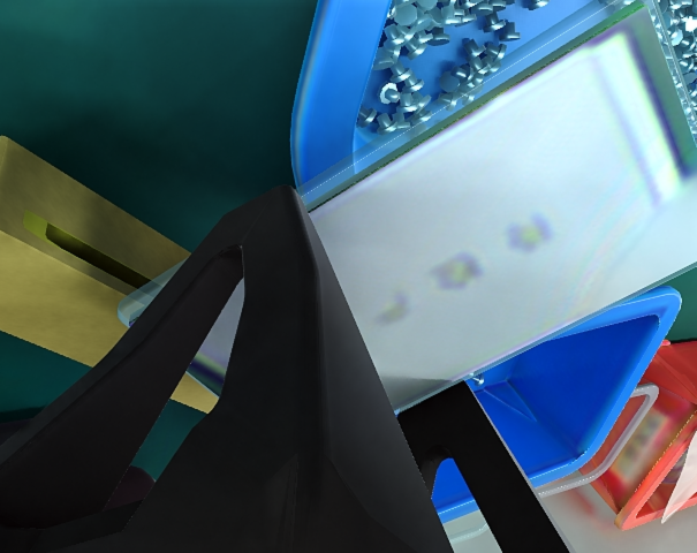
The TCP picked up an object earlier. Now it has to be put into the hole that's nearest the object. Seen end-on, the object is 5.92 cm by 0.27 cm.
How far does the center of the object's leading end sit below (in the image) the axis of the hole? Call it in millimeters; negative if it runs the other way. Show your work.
Leading end at (215, 394), hole at (167, 297)
Gap along the axis ≈ 3.8 mm
Pushed straight in, it lands at (201, 399)
Its miss has a component of 107.6 px down in the image
Scale that way ≈ 4.79 px/mm
Offset = 107.6 / 4.79 = 22.5 mm
=> +22.5
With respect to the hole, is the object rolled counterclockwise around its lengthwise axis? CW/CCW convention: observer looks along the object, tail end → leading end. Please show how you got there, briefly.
Across its leading end, its midline runs from (111, 312) to (297, 459)
Matched to the hole, that would run from (109, 342) to (293, 432)
So it's rolled about 14° clockwise
=> no
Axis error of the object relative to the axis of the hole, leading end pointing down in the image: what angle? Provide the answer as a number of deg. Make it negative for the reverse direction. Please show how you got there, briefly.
Leading end at (215, 394)
50 mm back along its center line: (427, 277)
If it were straight, that would be at (434, 321)
The difference has a component of 40.5 px up in the image
At about 5.6 px/mm, that's 40.5 / 5.6 = 7.2 mm
Its tail end leans asin(7.2 / 50) = 8° that way, so its leading end points down in the image
=> +8
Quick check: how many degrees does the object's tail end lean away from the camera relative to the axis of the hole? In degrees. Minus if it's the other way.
+9
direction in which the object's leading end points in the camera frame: [-0.83, 0.48, 0.29]
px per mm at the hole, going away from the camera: 3.1
